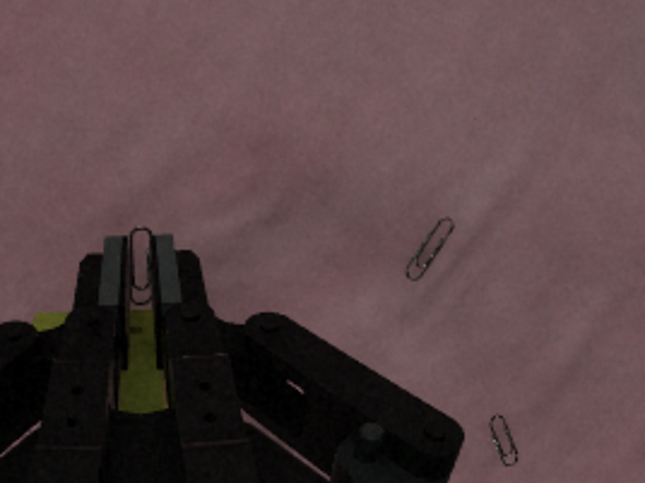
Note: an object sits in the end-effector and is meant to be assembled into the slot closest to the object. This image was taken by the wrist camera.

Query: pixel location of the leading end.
(142, 304)
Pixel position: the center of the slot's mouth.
(126, 330)
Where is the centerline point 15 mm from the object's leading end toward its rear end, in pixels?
(140, 265)
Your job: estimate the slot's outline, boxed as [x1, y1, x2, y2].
[111, 327, 142, 333]
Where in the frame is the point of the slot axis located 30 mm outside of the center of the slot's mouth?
(113, 248)
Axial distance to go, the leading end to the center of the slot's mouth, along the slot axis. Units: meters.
0.002 m
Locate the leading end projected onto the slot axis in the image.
(126, 324)
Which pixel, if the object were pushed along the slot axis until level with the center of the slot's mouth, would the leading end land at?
(142, 310)
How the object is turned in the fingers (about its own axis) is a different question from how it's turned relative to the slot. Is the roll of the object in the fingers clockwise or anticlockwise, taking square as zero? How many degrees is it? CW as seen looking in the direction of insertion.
Hard to tell from this view: probably between 10° clockwise and 26° anticlockwise. I'd look again from closer, or from another side.
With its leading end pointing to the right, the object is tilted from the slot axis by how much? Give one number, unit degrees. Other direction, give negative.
-5
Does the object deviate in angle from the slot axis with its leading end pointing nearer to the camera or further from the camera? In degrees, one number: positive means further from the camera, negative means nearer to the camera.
0
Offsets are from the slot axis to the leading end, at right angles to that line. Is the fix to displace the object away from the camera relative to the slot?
No
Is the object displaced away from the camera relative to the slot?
Yes
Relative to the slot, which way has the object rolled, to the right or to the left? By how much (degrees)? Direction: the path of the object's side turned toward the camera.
Hard to tell from this view: probably between 17° left and 18° right. I'd look again from closer, or from another side.
